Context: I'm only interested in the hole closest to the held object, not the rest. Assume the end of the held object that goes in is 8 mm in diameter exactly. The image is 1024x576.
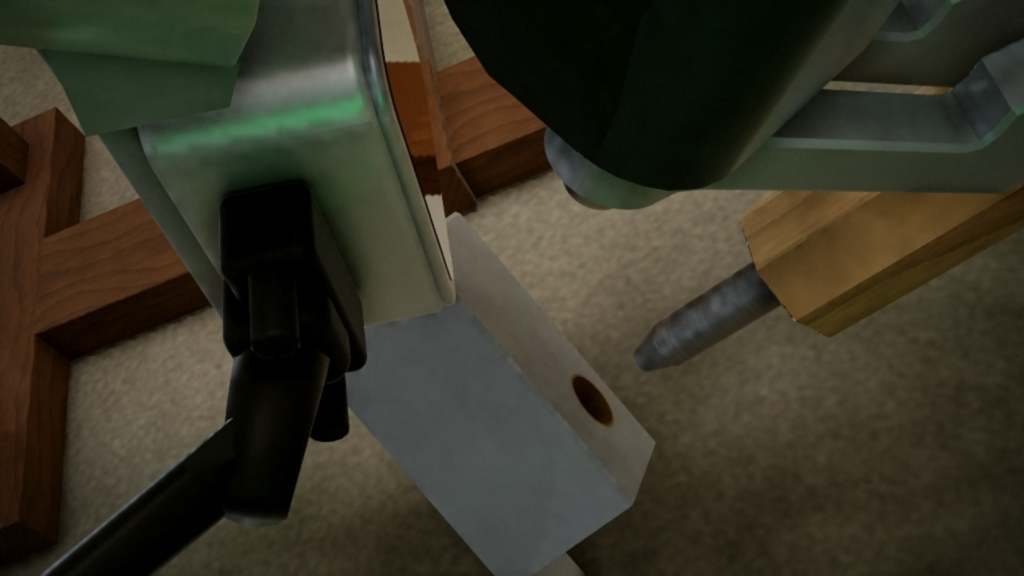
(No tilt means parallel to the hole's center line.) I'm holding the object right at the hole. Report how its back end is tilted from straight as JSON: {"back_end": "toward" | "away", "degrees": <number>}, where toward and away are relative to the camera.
{"back_end": "toward", "degrees": 11}
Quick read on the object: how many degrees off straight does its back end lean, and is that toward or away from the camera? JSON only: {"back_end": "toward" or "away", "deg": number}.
{"back_end": "toward", "deg": 11}
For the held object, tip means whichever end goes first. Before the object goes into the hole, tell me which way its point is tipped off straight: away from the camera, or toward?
Away
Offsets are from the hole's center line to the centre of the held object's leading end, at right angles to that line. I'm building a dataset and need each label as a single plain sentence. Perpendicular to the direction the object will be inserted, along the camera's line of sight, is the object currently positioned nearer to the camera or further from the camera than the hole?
It is positioned nearer to the camera.
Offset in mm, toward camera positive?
5.7 mm
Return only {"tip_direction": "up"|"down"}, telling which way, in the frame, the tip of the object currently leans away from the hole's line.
{"tip_direction": "up"}
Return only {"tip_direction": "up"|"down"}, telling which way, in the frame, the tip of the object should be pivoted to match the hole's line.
{"tip_direction": "down"}
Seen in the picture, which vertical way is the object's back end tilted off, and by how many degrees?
Down, 4°
